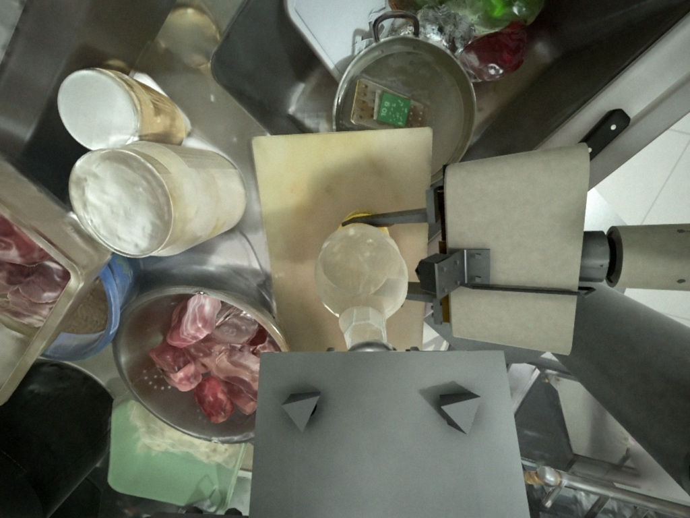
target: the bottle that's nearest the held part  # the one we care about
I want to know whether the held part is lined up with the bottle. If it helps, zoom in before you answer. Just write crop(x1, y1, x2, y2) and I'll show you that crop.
crop(290, 260, 430, 400)
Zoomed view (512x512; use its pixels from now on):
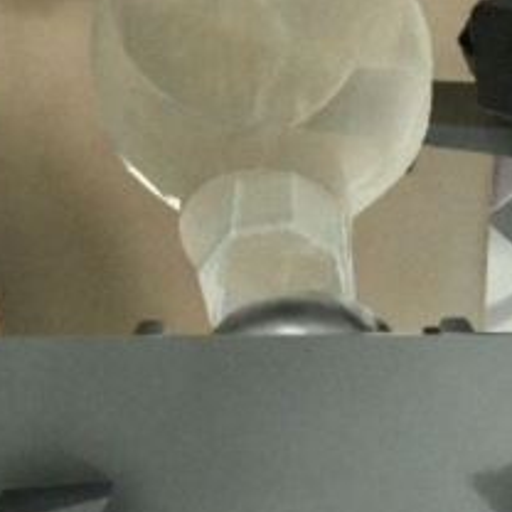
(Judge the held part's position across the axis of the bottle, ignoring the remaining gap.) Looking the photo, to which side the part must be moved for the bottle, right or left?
Left
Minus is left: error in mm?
4.0 mm
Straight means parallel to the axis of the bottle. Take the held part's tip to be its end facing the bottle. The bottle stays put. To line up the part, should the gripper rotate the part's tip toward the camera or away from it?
Rotate the tip 7° toward the camera.
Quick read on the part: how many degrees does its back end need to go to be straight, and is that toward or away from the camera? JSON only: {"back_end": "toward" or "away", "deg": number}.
{"back_end": "away", "deg": 7}
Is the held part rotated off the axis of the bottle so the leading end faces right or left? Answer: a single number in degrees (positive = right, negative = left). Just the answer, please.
-1
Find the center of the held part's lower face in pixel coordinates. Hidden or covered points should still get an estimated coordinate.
[303, 393]
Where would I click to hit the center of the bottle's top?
[276, 290]
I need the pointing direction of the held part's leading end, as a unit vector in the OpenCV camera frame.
[0.08, -0.20, 0.98]
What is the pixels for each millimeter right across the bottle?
6.5
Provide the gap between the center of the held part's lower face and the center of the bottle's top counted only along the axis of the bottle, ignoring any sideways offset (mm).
24.2 mm
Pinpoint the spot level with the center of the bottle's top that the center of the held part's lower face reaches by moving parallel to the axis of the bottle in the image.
[303, 289]
